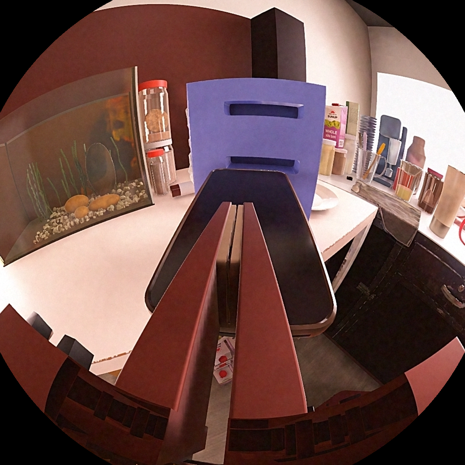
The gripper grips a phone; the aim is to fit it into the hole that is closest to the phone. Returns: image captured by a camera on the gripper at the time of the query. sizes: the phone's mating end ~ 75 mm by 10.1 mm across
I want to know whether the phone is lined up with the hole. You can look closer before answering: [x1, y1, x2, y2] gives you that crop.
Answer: [150, 50, 350, 250]
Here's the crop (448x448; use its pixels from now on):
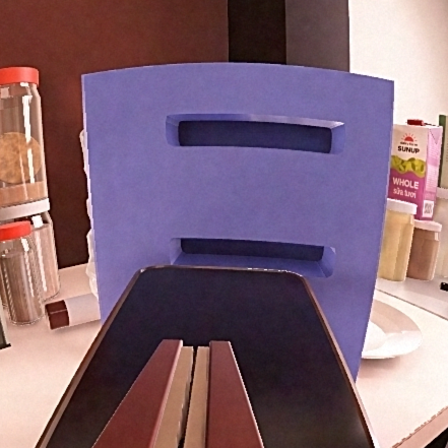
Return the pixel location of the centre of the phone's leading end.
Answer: (221, 275)
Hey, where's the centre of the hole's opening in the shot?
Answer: (252, 256)
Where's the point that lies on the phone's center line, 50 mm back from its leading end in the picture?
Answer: (218, 322)
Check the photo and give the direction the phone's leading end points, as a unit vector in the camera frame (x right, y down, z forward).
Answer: [0.09, -0.61, 0.78]
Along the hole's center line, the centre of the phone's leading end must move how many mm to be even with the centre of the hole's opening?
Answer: Hard to tell from nearly end-on: roughly 0 to 19 mm. A look from the side would settle it.
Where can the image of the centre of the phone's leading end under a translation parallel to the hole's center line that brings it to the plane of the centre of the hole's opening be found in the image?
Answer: (223, 266)
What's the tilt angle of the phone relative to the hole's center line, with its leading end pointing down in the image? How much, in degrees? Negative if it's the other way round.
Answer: -3
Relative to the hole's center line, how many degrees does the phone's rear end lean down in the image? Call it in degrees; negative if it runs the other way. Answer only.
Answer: 3
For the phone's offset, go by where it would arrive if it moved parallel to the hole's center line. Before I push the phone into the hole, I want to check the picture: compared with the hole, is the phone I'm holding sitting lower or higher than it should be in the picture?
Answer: lower
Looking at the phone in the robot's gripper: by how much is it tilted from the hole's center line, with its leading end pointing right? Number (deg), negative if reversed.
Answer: -3
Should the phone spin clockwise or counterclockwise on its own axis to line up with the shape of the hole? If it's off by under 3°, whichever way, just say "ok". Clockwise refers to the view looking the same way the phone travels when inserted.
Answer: ok
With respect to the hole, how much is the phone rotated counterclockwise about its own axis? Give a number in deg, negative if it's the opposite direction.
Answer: -1
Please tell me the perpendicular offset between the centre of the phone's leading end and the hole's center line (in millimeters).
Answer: 15 mm
